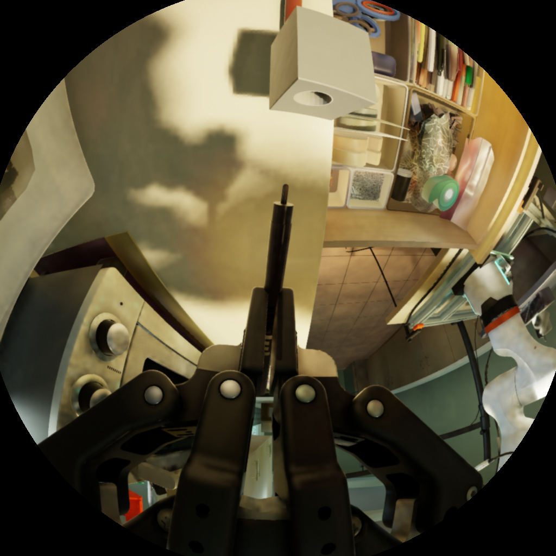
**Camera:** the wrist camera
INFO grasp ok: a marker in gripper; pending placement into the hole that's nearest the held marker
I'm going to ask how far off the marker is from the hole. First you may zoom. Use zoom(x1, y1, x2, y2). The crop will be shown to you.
zoom(120, 0, 420, 300)
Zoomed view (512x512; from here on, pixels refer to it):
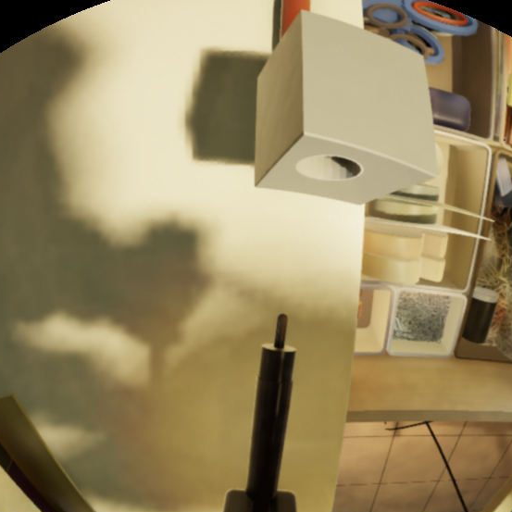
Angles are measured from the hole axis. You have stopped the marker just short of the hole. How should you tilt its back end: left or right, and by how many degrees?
Right, 6°
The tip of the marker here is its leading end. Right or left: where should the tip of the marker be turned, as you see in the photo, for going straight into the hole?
left
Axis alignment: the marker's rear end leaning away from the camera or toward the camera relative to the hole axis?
away
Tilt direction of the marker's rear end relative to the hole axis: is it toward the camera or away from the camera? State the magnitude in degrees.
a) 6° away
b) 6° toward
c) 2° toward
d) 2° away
a
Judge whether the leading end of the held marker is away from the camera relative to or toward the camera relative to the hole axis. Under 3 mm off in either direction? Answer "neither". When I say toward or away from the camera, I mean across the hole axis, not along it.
toward
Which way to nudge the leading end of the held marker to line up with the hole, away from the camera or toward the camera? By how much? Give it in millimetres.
away, 4.9 mm
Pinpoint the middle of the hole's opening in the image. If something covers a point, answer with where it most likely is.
(329, 168)
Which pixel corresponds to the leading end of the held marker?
(283, 313)
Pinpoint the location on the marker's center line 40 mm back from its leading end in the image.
(260, 495)
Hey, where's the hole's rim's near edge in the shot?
(331, 156)
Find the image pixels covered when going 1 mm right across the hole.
5.2
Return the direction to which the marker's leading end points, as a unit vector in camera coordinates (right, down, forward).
[0.11, -0.84, -0.53]
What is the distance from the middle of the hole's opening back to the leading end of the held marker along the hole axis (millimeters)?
31.3 mm
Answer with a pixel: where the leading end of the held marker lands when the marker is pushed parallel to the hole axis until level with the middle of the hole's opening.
(285, 157)
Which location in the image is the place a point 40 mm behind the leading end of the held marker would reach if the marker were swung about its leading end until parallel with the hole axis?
(278, 507)
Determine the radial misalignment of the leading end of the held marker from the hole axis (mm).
9.5 mm
